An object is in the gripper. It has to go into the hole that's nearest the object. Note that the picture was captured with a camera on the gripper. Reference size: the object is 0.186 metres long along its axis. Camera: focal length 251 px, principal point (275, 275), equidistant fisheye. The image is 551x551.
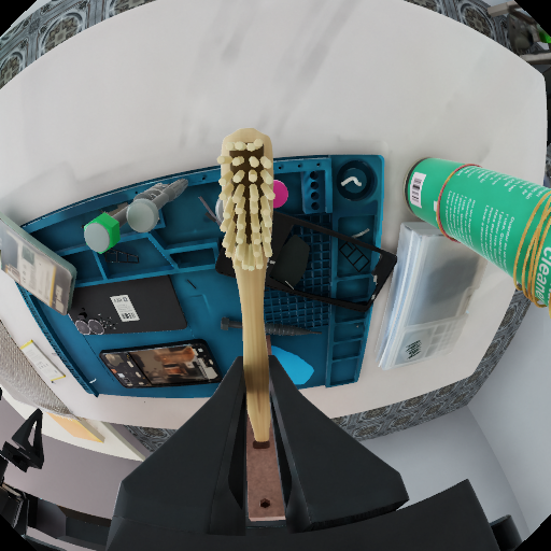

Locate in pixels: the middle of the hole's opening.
(261, 444)
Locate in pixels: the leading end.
(262, 440)
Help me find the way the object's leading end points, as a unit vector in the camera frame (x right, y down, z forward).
[-0.02, 0.81, 0.59]
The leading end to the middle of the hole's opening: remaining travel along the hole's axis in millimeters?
9.7 mm
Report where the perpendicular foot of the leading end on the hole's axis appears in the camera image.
(260, 439)
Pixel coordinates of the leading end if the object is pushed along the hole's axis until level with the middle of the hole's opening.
(262, 444)
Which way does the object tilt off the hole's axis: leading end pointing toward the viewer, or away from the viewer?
away
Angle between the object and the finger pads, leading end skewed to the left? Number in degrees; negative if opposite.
0
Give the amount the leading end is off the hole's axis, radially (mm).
1.0 mm
